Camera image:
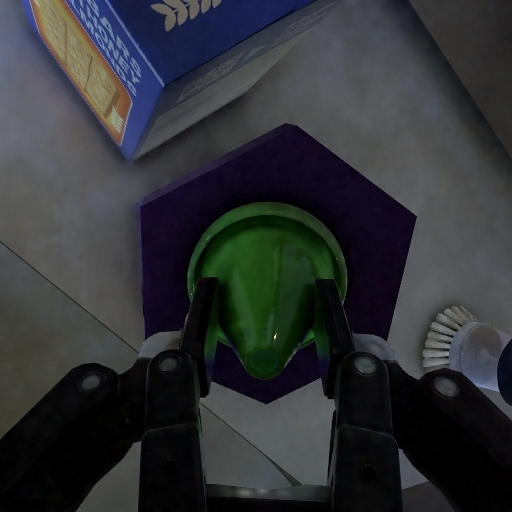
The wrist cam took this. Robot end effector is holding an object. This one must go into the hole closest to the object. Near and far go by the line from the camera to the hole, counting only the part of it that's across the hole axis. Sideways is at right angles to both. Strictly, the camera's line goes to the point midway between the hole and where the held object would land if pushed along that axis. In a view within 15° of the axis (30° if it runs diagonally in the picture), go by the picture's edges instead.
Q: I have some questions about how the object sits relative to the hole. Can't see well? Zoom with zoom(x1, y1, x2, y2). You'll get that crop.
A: zoom(60, 110, 370, 420)
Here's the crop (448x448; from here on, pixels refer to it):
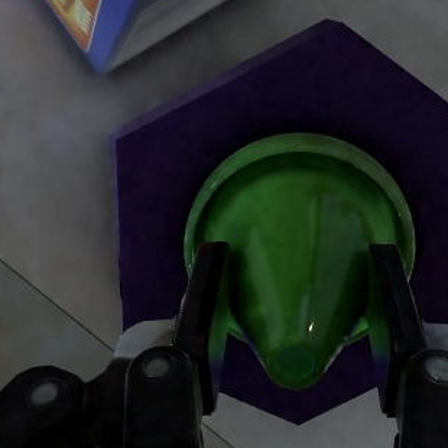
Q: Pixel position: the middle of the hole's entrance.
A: (317, 254)
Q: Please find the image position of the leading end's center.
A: (299, 242)
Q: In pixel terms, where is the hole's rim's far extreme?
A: (354, 336)
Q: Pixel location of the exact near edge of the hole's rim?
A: (274, 158)
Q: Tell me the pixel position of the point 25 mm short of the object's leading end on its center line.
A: (298, 274)
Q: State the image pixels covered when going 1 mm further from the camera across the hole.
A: 2.6
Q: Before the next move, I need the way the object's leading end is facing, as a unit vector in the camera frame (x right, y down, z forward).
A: [0.04, -0.30, 0.95]
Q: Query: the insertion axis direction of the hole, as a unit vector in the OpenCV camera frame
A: [-0.15, -0.37, 0.91]
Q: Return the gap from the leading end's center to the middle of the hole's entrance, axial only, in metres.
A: 0.0095 m
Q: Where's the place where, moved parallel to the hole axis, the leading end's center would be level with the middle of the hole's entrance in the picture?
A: (294, 230)
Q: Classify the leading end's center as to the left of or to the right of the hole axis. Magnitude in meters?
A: Left, 0.0037 m
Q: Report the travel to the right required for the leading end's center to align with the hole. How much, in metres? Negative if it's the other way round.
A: 0.0037
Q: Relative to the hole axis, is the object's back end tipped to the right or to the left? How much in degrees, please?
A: Left, 8°
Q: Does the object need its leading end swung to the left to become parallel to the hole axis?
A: Yes
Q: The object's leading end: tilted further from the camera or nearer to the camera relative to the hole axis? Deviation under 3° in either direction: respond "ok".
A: Further
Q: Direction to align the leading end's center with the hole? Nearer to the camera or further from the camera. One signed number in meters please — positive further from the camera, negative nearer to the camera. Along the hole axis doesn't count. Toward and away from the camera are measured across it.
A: 0.0121
